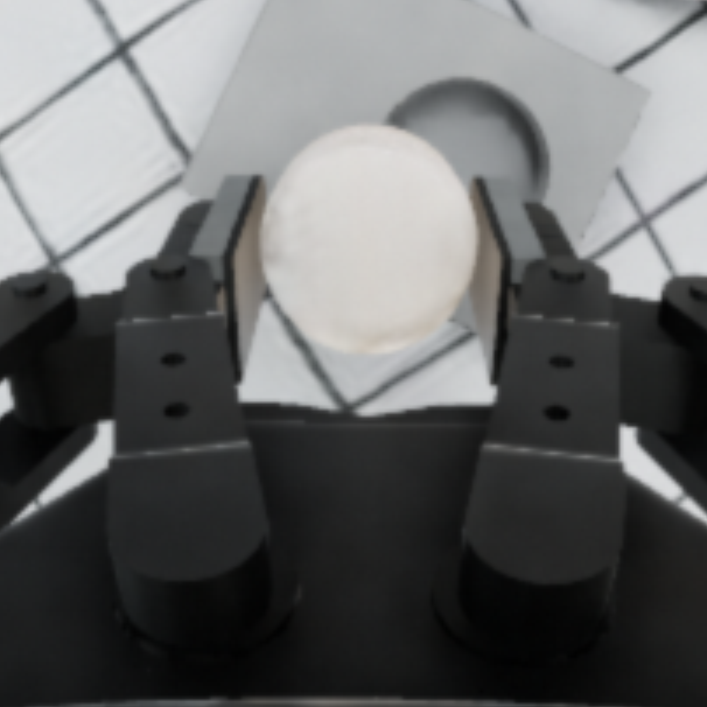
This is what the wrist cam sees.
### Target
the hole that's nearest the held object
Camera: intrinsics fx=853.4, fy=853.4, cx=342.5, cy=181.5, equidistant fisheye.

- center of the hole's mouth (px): [461, 171]
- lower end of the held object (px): [368, 226]
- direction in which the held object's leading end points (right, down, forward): [0.03, -0.17, 0.98]
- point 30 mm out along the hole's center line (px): [474, 177]
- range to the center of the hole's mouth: 19.7 cm
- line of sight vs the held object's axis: 12.9 degrees
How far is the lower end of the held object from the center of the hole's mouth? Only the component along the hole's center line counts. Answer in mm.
Can't tell exactly when looking along the axis: about 27 to 48 mm. A side view would settle it.
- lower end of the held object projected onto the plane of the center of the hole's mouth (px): [371, 211]
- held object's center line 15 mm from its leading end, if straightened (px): [366, 235]
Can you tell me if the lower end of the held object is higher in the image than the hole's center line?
no
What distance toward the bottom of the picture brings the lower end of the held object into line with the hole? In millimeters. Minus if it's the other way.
-9.2
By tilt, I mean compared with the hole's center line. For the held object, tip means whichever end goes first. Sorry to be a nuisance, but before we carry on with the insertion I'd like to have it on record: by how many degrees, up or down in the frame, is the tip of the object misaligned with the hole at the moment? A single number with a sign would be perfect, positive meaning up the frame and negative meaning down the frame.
+7.0°
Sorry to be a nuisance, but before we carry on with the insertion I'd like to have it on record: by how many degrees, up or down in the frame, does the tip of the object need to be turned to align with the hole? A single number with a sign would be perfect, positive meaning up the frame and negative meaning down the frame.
-7.0°
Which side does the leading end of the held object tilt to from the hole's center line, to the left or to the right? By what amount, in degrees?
1.1 degrees left
